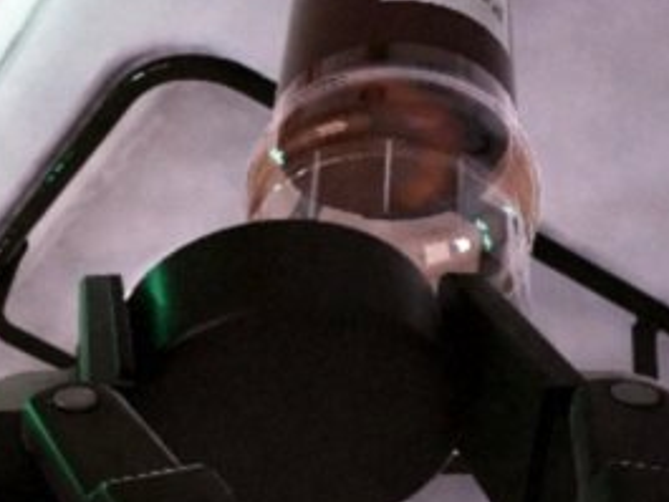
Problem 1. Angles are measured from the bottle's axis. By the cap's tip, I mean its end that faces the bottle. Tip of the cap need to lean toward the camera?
Yes

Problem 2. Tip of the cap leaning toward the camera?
No

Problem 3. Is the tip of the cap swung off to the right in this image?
No.

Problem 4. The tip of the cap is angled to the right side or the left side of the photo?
It is angled to the left side.

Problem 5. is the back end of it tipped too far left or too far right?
right

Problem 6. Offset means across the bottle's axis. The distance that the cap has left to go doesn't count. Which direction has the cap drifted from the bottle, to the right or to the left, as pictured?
It has drifted to the left.

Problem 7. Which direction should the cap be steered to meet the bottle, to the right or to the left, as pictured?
It should be steered to the right.
